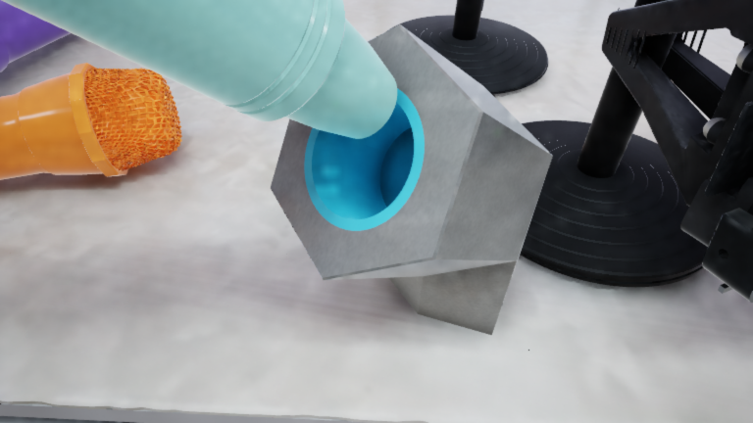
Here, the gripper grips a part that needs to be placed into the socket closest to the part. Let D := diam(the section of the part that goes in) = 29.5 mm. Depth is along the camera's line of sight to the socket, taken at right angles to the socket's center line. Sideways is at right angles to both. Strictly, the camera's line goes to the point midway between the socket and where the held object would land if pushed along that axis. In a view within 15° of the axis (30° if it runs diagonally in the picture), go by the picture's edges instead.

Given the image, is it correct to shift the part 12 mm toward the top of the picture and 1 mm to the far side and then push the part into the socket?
No. That move goes the wrong way. Swing the part's back end 7 degrees toward the bottom of the picture and 5 degrees to the near side, pivoting on its leading end. Shift the part 12 mm toward the bottom of the picture and 1 mm to the far side. Then slide it straight in.
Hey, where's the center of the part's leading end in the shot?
(370, 106)
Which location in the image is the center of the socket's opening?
(358, 155)
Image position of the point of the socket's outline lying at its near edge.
(408, 176)
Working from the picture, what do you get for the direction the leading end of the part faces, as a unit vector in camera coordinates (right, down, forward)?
[0.60, 0.24, 0.77]
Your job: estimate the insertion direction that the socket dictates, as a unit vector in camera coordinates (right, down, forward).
[0.59, 0.09, 0.81]
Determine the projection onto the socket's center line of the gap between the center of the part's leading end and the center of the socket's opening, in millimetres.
3 mm
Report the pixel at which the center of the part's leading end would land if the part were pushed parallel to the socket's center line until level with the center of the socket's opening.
(378, 109)
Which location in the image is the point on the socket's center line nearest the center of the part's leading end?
(351, 153)
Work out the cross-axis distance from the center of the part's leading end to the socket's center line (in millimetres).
12 mm
